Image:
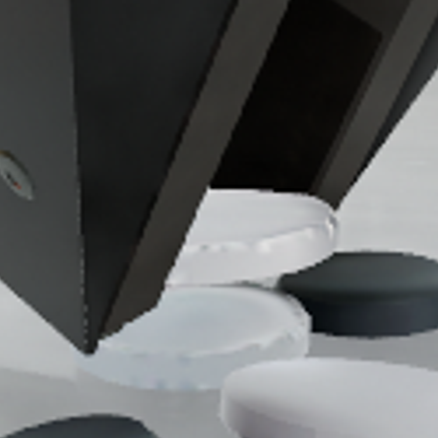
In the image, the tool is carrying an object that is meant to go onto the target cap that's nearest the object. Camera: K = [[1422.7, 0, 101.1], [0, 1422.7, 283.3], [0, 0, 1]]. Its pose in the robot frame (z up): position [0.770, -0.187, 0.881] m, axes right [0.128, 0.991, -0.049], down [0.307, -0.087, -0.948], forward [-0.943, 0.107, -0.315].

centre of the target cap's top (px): [188, 312]
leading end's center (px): [211, 249]
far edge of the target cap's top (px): [188, 274]
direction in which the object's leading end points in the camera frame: [0.09, 0.96, 0.27]
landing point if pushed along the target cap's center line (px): [213, 324]
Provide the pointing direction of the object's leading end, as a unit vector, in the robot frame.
[0.05, 0.03, -1.00]
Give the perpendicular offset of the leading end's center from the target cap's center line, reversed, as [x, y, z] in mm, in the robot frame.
[-3.3, -1.4, 0.0]
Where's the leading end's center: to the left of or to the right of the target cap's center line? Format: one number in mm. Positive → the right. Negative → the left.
2.0
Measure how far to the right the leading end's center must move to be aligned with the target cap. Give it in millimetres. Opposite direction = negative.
-2.0
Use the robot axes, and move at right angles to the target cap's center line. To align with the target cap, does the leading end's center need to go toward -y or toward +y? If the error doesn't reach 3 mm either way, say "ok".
ok
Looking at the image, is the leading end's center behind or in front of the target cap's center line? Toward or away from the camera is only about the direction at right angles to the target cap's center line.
in front
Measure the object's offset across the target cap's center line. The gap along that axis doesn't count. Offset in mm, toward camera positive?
3.0 mm
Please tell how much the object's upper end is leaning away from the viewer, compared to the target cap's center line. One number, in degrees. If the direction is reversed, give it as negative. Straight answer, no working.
3
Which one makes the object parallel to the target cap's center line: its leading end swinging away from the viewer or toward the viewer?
away
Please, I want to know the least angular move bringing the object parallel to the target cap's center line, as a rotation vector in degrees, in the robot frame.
[-2, 3, 0]
